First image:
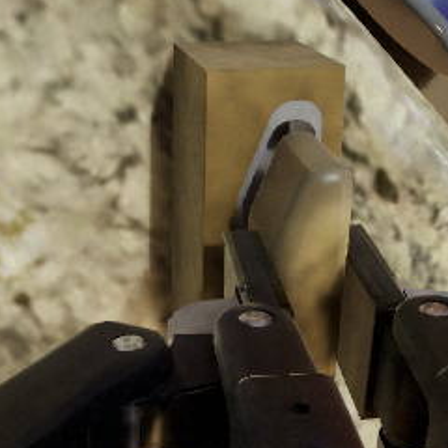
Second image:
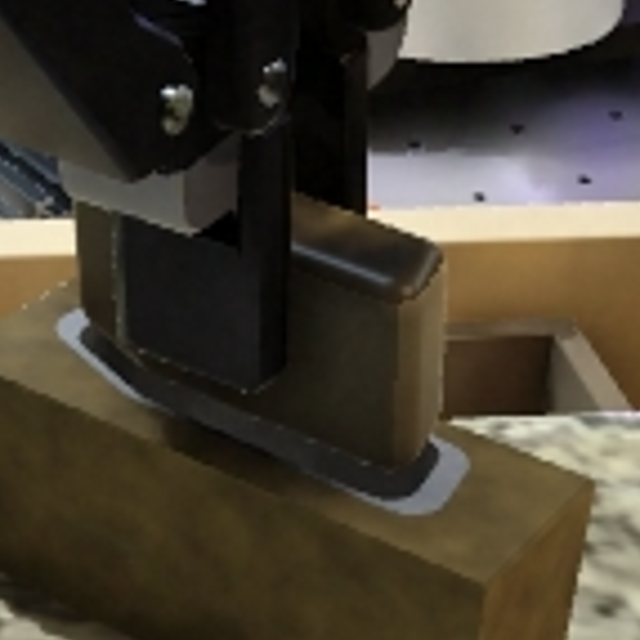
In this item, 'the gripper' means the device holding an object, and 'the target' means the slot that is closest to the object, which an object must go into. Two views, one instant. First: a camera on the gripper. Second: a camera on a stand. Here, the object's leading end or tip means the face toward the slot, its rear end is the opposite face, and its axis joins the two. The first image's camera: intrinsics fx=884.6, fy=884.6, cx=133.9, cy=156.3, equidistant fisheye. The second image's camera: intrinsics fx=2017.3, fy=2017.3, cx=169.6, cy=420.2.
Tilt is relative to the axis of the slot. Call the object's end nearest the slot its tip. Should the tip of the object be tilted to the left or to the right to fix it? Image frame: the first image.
The tip should be tilted to the left.
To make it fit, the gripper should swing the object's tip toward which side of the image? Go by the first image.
Left
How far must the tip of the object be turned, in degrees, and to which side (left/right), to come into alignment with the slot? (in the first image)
7.1 degrees, left
